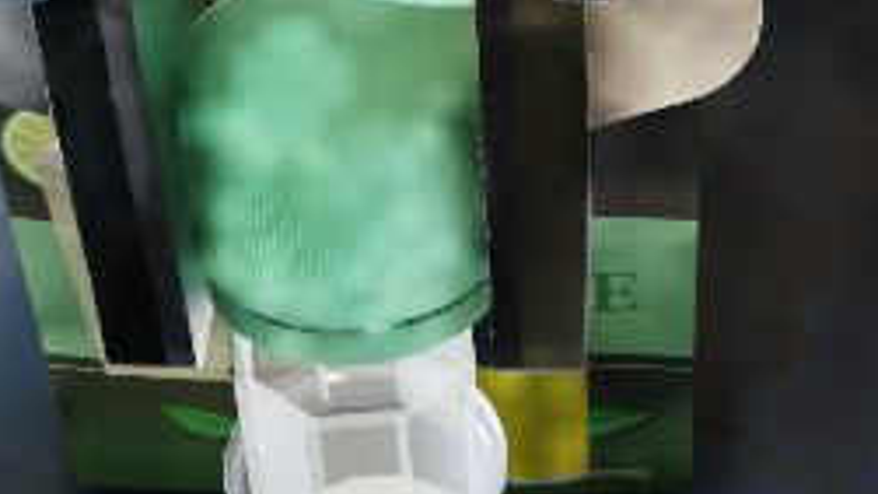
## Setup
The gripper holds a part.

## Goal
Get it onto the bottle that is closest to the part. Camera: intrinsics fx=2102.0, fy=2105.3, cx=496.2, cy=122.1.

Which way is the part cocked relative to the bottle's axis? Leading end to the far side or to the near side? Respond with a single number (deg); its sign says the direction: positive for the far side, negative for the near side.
-3.0
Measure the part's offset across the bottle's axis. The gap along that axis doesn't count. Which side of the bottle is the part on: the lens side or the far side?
the far side
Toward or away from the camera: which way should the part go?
Toward the camera
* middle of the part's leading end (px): (359, 258)
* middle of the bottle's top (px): (353, 338)
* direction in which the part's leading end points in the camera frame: [0.03, 0.79, 0.61]
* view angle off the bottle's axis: 44.1°
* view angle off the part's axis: 49.2°
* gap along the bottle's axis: 6.1 mm
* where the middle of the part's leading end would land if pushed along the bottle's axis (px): (364, 312)
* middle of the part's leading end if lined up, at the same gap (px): (347, 284)
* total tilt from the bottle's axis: 3.0°
